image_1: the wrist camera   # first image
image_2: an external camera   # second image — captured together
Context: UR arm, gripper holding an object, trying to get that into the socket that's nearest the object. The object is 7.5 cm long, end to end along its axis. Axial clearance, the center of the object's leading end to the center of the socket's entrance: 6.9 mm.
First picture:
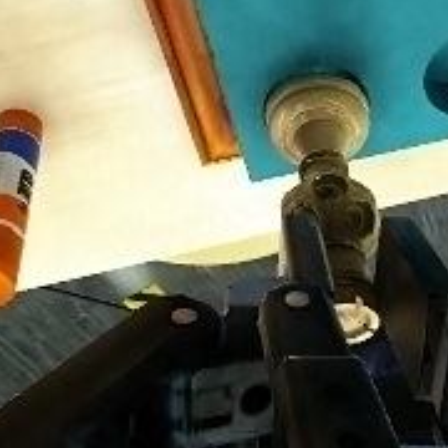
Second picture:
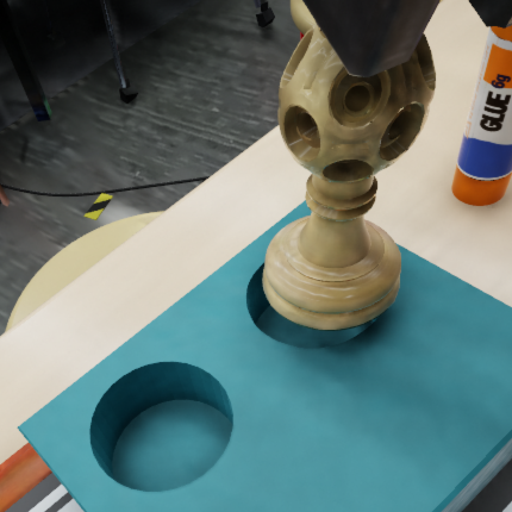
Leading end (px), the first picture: [315, 113]
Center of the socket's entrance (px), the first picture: [315, 110]
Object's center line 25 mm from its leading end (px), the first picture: [323, 171]
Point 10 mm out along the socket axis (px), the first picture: [320, 131]
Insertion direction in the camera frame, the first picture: [-0.07, -0.65, 0.76]
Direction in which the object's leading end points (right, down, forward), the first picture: [0.00, -0.66, 0.75]
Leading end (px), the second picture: [328, 282]
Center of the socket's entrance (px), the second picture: [313, 292]
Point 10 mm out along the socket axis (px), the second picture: [313, 264]
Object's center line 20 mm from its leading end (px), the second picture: [337, 212]
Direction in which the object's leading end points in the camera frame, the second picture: [0.12, 0.57, 0.81]
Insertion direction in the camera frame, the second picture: [0.18, 0.53, 0.83]
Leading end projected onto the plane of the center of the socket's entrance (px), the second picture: [328, 301]
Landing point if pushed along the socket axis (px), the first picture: [312, 99]

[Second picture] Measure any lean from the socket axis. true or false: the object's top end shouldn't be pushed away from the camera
true

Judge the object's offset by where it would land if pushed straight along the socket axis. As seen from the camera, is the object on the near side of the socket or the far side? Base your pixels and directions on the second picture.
near

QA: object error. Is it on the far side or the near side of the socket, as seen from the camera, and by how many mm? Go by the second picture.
Near side, 2.7 mm

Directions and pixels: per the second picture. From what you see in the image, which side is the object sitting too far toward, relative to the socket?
The right

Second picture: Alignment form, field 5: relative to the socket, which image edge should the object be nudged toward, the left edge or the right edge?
Left edge

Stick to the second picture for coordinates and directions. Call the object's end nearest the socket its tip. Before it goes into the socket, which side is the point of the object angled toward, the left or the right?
It's angled toward the left.

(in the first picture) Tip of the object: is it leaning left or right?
Right.

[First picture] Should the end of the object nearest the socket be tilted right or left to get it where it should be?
left

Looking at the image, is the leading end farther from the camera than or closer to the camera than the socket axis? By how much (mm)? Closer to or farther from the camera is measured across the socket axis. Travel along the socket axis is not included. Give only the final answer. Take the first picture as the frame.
4.4 mm closer

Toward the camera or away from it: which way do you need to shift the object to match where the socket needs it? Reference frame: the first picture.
Away
